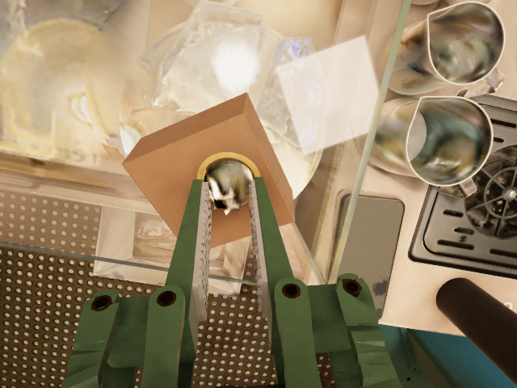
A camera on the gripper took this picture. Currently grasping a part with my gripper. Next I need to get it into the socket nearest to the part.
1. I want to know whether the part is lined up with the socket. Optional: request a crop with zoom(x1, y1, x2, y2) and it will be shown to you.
zoom(190, 120, 290, 220)
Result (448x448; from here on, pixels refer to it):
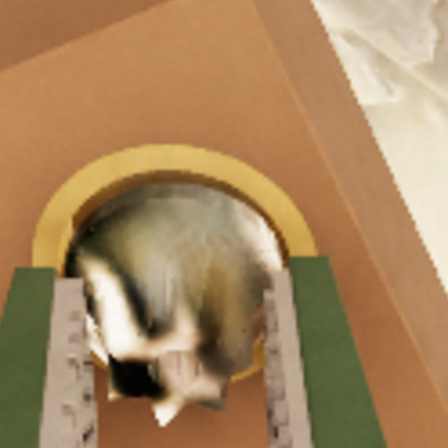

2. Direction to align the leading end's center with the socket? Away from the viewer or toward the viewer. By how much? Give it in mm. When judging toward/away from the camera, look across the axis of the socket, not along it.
2 mm away

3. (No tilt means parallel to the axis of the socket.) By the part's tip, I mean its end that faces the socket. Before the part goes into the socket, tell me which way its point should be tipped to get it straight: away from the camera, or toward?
Away

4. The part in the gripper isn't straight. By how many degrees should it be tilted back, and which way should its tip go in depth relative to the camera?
3°, tip away from the camera

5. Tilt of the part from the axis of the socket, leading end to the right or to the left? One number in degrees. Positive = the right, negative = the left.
-7

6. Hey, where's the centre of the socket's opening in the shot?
(175, 273)

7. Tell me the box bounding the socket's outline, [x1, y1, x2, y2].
[58, 170, 291, 367]

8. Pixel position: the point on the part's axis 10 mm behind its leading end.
(174, 325)

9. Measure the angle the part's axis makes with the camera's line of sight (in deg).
37

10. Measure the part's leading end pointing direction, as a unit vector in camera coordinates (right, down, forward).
[-0.08, -0.62, 0.78]

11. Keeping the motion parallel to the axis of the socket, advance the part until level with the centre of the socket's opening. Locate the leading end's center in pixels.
(176, 261)

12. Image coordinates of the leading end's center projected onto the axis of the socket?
(173, 286)
